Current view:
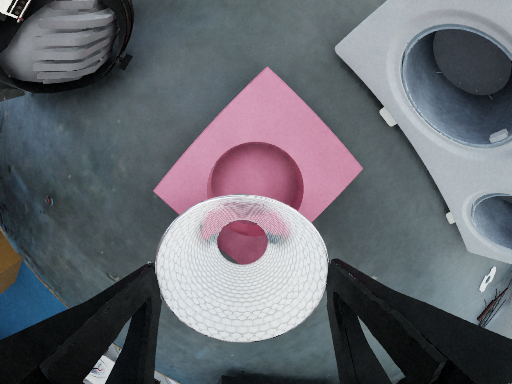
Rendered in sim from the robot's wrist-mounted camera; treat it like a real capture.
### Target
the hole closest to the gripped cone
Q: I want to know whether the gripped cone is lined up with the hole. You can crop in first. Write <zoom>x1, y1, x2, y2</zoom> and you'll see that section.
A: <zoom>110, 50, 380, 320</zoom>
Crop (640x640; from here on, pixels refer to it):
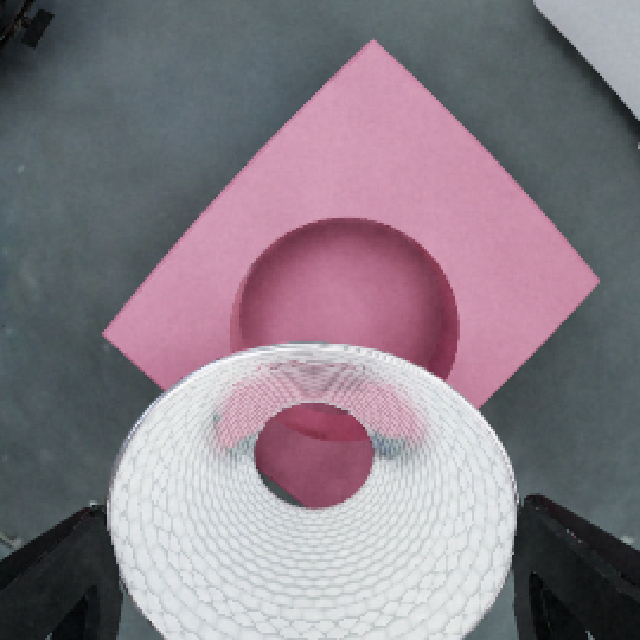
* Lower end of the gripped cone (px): (313, 457)
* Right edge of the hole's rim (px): (459, 324)
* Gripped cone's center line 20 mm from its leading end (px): (313, 496)
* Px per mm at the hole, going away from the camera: 4.2
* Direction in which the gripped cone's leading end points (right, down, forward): [-0.05, -0.20, 0.98]
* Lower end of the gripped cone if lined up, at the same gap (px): (347, 340)
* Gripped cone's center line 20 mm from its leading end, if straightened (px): (314, 499)
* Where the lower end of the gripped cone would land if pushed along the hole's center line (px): (313, 446)
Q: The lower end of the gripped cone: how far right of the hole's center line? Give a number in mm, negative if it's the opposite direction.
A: -10
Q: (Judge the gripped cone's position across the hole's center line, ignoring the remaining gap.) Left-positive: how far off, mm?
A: 10 mm
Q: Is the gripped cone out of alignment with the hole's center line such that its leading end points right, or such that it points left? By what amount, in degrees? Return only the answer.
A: 0 deg
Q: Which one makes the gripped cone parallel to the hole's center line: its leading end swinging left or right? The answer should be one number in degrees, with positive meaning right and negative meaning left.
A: 0
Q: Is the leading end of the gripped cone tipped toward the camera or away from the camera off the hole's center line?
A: Away
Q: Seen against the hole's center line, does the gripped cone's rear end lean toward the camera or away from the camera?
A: Toward
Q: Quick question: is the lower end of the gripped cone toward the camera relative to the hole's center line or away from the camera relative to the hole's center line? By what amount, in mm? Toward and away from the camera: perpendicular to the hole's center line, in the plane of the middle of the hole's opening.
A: Away, 27 mm
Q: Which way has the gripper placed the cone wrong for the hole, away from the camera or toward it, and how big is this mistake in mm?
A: Away from the camera, 27 mm.
